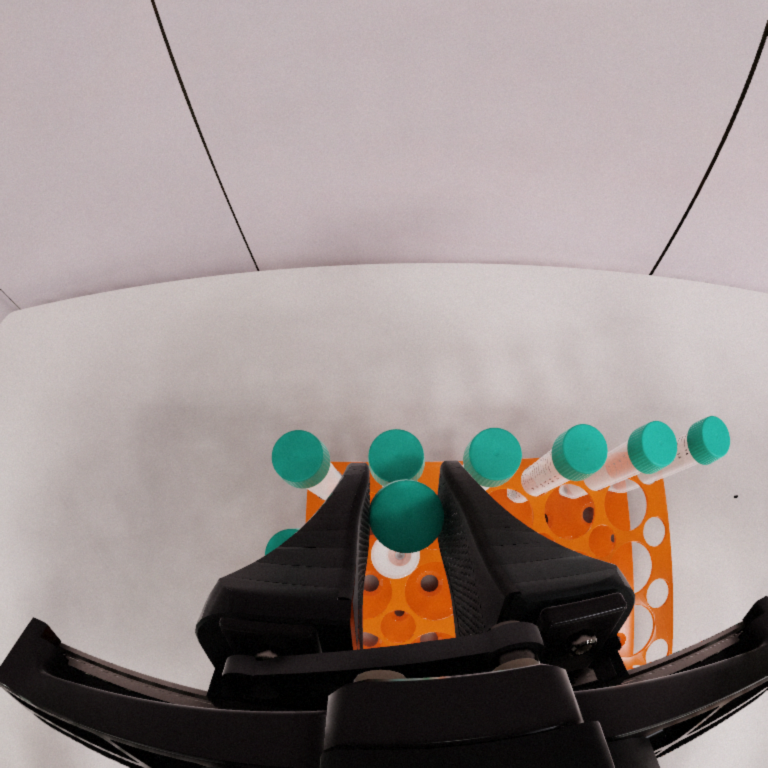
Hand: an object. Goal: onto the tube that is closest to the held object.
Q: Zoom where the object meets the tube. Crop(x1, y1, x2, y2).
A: crop(290, 400, 500, 610)
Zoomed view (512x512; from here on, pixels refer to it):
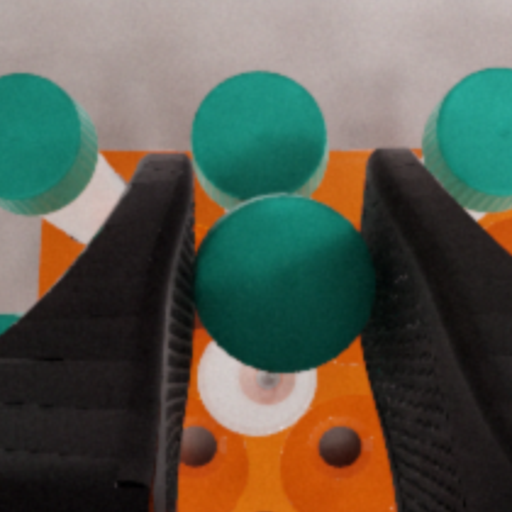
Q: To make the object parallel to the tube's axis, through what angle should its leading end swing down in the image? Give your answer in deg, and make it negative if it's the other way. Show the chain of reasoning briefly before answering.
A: Leading end at (280,281)
10 mm back along its center line: (285,284)
If it were straight, that would be at (280,273)
The difference has a component of 10.9 px down in the image
At about 8.96 px/mm, that's 10.9 / 8.96 = 1.2 mm
Its rear end leans asin(1.2 / 10) = 7° that way, so its leading end points up in the image
So: 7
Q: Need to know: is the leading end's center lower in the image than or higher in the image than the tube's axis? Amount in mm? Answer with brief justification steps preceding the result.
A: Leading end at (280,281), tube at (257,377)
Gap along the axis ≈ 20.2 mm
Pushed straight on, it lands at (280,294)
Its miss has a component of 83.1 px up in the image
Scale that way ≈ 7.01 px/mm
Offset = 83.1 / 7.01 = 11.9 mm
So: Higher, 11.9 mm
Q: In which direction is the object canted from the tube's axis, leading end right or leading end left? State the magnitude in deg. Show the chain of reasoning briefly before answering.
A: Leading end at (280,281)
10 mm back along its center line: (285,284)
If it were straight, that would be at (280,273)
The difference has a component of 4.7 px right
At about 9.16 px/mm, that's 4.7 / 9.16 = 0.5 mm
Its rear end leans asin(0.5 / 10) = 3° that way, so its leading end points left
So: Left, 3°
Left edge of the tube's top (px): (196,377)
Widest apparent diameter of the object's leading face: 178 px
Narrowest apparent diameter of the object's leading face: 173 px
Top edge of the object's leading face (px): (280,193)
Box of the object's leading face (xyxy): [191, 194, 368, 368]
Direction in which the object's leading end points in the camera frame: [0.00, 0.30, 0.95]
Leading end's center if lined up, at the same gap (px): (252,379)
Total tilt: 8°
